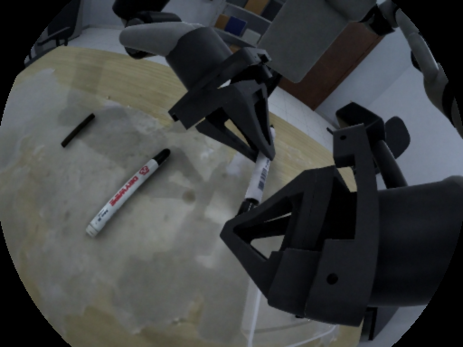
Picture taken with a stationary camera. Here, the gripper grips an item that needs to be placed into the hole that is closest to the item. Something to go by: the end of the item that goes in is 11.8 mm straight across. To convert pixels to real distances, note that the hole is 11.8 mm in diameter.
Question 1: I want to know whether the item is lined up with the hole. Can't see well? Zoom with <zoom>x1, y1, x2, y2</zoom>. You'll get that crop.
<zoom>210, 160, 310, 260</zoom>
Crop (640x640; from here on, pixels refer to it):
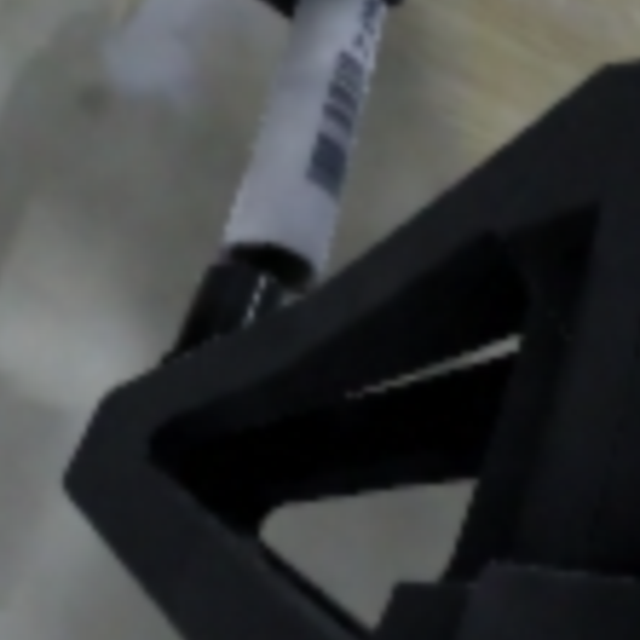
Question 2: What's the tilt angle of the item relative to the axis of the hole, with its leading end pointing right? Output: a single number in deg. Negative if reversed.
2.5
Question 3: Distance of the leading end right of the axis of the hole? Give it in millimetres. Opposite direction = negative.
-2.6
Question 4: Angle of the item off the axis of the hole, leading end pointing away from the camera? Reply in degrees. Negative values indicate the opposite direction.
-2.8
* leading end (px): [244, 283]
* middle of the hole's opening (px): [269, 269]
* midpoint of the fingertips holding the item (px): [126, 467]
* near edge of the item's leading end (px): [250, 263]
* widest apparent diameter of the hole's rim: 90 px
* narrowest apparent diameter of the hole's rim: 44 px
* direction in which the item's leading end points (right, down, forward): [0.35, -0.76, 0.55]
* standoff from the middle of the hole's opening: 3.0 mm
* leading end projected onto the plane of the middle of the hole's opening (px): [250, 264]
